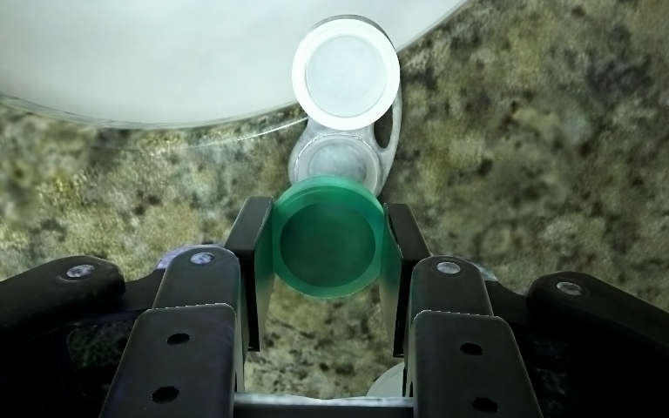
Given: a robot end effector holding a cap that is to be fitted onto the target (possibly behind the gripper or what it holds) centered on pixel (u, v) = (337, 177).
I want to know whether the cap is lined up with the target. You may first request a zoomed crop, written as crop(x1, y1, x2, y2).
crop(230, 90, 450, 310)
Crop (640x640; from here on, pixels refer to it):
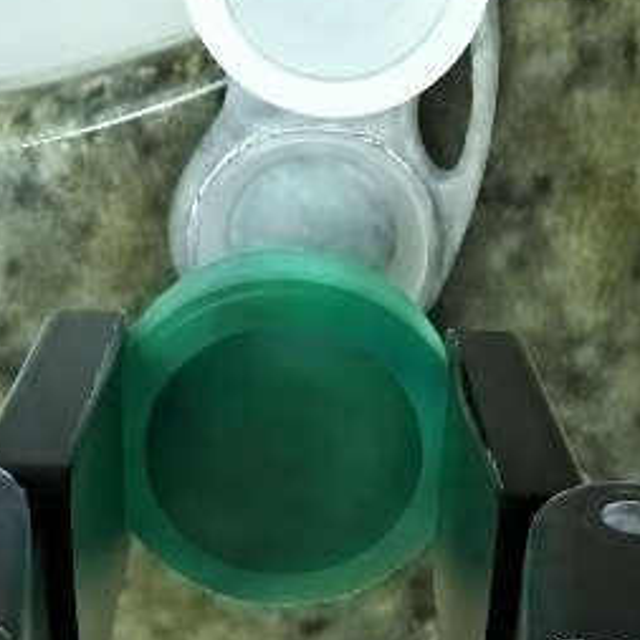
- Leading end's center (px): [284, 408]
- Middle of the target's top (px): [312, 255]
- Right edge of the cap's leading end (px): [455, 416]
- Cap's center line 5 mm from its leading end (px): [283, 433]
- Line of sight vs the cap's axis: 26 degrees
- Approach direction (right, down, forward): [0.02, -0.34, 0.94]
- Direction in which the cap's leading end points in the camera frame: [0.00, -0.39, 0.92]
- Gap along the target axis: 28.2 mm
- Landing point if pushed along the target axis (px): [291, 308]

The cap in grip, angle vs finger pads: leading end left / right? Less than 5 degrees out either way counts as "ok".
ok

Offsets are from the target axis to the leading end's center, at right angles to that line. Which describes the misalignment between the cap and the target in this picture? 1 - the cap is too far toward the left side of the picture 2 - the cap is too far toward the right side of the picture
1

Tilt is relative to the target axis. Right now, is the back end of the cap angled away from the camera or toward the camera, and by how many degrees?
Away from the camera, 3 degrees

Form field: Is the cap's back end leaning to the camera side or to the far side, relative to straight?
The back end leans 3° to the far side.

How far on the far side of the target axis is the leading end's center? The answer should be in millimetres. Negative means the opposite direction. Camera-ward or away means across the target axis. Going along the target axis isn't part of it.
6.1

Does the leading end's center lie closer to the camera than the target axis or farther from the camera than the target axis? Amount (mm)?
6.1 mm farther
